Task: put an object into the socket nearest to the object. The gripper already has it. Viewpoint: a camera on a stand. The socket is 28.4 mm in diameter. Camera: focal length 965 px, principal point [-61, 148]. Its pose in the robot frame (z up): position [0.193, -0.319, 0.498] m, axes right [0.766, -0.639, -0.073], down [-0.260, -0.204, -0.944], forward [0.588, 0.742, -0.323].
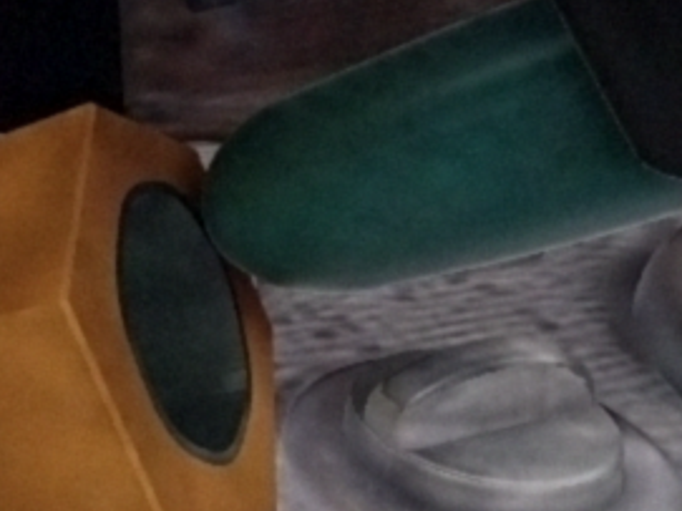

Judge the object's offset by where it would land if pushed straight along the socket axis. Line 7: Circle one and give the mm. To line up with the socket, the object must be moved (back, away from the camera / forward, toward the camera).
Forward, toward the camera, 12 mm

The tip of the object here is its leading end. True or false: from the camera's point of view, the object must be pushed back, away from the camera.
False

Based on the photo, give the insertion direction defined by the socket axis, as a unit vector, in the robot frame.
[-0.34, 0.85, -0.40]

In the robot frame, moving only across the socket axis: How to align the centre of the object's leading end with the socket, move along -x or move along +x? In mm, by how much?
-x, 13 mm

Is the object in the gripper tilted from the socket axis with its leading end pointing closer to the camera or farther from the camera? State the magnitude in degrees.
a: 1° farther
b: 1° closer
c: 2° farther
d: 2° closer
c

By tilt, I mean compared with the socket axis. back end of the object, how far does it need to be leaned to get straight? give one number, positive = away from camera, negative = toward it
+2°

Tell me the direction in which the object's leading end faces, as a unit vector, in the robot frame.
[-0.31, 0.83, -0.46]

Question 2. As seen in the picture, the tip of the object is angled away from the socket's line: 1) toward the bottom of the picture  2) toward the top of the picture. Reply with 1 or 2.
1

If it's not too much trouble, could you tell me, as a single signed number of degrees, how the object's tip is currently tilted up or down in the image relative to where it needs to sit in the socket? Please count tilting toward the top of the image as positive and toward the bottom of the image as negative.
-3°

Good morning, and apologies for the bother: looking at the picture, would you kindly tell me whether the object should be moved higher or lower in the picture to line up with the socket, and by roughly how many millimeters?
Lower, by 9 mm

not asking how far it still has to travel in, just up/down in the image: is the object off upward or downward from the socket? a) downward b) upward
b

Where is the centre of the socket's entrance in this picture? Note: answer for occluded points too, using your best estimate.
[189, 316]

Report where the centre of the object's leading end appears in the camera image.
[211, 226]

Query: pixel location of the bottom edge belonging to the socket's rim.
[226, 450]

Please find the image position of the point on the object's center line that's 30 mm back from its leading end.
[476, 138]

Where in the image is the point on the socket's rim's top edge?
[153, 189]

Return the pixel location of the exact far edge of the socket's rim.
[234, 301]

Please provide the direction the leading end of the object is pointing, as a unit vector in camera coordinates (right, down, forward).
[-0.74, 0.35, 0.58]

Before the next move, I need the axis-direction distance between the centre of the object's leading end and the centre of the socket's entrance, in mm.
1 mm

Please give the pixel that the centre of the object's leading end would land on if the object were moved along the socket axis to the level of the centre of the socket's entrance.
[205, 227]
